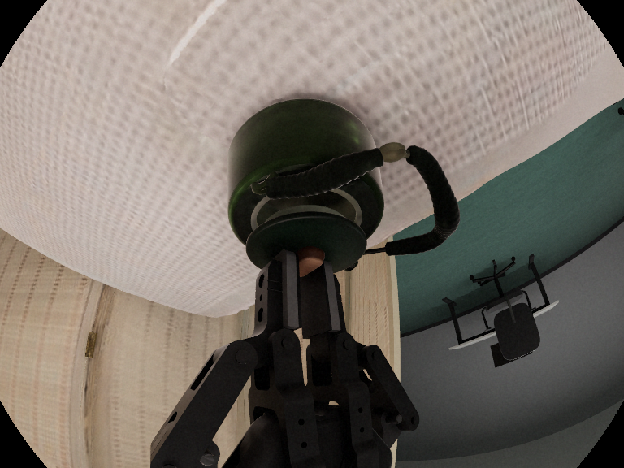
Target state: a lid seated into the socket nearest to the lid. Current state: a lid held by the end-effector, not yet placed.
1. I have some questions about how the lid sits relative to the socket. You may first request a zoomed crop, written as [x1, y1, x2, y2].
[210, 130, 380, 300]
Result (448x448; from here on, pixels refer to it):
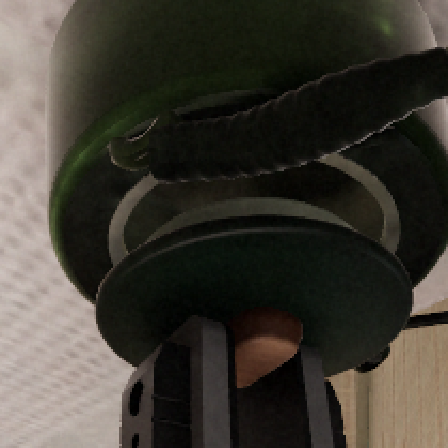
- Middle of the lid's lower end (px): (252, 270)
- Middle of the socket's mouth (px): (255, 251)
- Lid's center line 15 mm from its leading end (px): (256, 335)
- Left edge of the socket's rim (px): (123, 261)
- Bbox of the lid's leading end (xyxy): [136, 193, 367, 327]
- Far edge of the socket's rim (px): (259, 321)
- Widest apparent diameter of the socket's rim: 265 px
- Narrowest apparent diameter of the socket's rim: 165 px
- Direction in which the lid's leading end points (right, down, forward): [-0.06, -0.83, 0.56]
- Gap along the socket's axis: 0.25 cm
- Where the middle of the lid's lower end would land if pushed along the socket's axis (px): (251, 260)
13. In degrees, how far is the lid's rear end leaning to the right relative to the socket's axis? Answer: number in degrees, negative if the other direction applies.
0
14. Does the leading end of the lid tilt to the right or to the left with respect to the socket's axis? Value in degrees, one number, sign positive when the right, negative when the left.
0
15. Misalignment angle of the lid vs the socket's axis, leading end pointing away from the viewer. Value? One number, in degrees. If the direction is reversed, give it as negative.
-2
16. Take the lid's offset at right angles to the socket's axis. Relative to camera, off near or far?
Far
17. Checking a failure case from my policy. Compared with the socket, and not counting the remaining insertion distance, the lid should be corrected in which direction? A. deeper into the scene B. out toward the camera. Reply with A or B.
B
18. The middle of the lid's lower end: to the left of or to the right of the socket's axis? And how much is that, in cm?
0.10 cm left
